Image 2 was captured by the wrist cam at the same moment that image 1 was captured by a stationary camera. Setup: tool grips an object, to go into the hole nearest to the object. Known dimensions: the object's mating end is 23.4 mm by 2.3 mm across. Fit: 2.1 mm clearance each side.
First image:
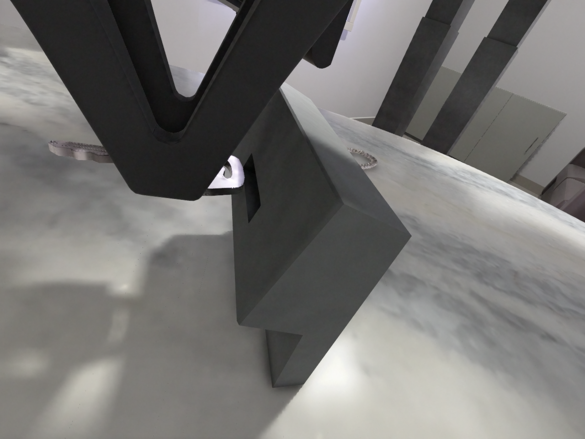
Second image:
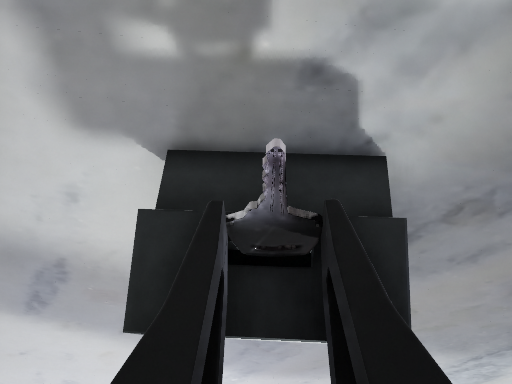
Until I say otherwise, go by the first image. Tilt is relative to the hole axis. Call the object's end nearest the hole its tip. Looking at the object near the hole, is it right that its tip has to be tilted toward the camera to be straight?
No

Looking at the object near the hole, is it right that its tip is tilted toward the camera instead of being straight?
Yes

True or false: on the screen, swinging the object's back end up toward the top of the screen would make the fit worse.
False

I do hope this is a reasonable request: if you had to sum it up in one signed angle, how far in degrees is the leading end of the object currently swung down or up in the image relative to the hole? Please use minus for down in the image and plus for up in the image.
+15°

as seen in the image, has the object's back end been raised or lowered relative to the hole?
it's been lowered.

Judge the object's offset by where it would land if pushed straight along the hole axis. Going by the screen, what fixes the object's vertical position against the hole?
Bring it lower

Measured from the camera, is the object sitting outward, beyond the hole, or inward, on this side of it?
Outward

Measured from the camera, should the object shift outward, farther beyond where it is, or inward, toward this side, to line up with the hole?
Inward

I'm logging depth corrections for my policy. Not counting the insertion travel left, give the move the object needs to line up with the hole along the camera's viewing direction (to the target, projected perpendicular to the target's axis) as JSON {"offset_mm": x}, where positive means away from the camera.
{"offset_mm": -2.8}
